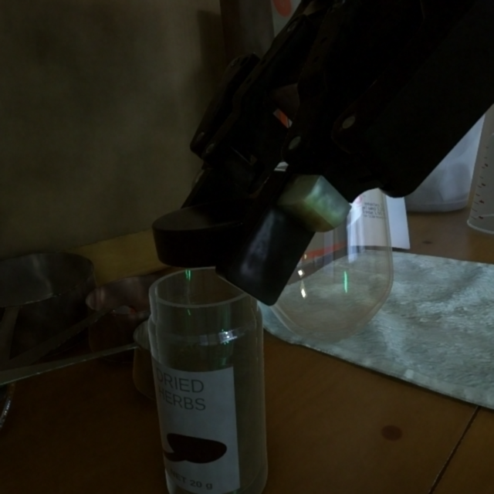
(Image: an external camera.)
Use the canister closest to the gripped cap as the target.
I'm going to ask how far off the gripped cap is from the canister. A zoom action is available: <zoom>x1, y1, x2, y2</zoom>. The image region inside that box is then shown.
<zoom>50, 150, 330, 430</zoom>
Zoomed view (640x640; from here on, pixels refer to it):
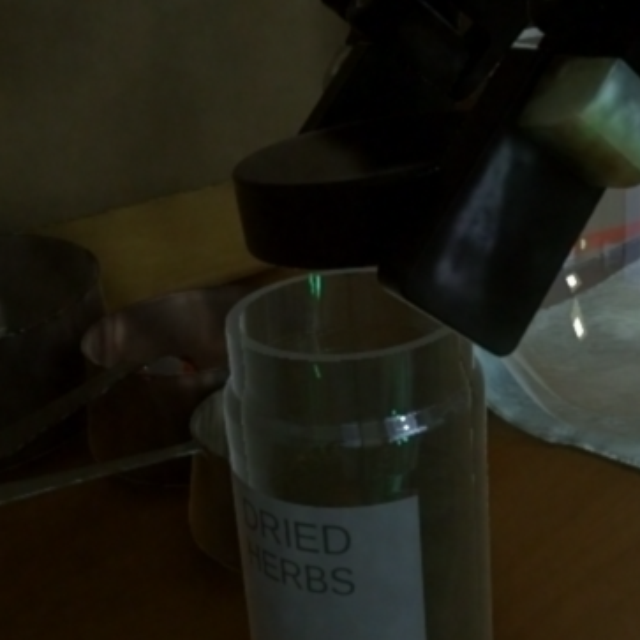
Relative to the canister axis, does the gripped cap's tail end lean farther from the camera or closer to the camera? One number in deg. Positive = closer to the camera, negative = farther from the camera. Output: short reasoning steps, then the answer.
Leading end at (388, 218)
10 mm back along its center line: (377, 156)
If it were straight, that would be at (384, 155)
The difference has a component of 0.0 px farther from the camera
At about 1.43 px/mm, that's 0.0 / 1.43 = 0.0 mm
Its tail end leans asin(0.0 / 10) = 0° that way
Answer: 0
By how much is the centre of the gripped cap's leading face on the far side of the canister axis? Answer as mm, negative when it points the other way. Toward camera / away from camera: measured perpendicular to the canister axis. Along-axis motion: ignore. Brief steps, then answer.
Leading end at (388, 218), canister at (350, 308)
Gap along the axis ≈ 13.9 mm
Pushed straight on, it lands at (393, 301)
Its miss has a component of 3.6 px farther from the camera
Scale that way ≈ 2.31 px/mm
Offset = 3.6 / 2.31 = 1.6 mm
Answer: 1.6
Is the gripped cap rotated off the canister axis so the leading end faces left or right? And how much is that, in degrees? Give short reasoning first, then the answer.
Leading end at (388, 218)
10 mm back along its center line: (377, 156)
If it were straight, that would be at (384, 155)
The difference has a component of 7.1 px left
At about 6.58 px/mm, that's 7.1 / 6.58 = 1.1 mm
Its tail end leans asin(1.1 / 10) = 6° that way, so its leading end points right
Answer: right, 6°
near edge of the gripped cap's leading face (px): (395, 263)
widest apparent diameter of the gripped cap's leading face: 287 px
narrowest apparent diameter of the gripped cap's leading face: 81 px
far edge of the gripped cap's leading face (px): (383, 183)
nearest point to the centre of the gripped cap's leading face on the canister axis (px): (343, 223)
